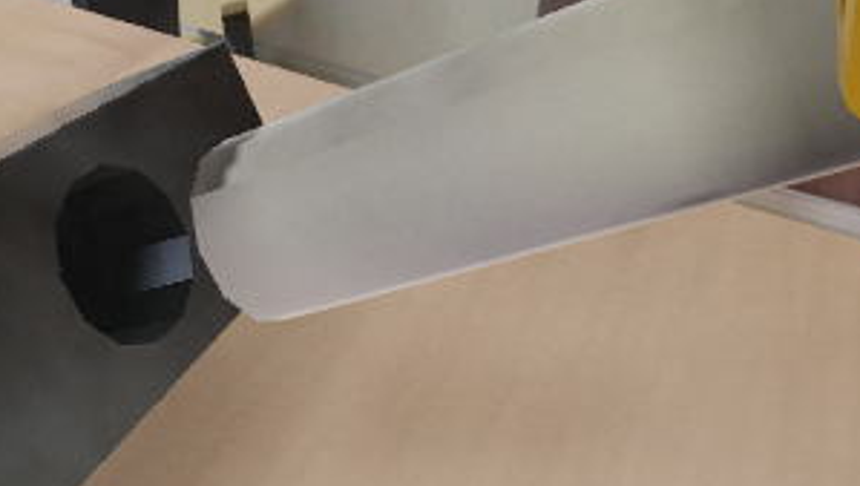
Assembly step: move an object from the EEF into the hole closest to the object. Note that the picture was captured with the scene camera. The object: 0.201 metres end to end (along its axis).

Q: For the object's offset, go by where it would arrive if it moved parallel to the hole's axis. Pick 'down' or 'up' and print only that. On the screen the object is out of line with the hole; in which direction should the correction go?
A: up
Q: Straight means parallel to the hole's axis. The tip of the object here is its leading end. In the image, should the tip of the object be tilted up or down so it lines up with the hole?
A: up
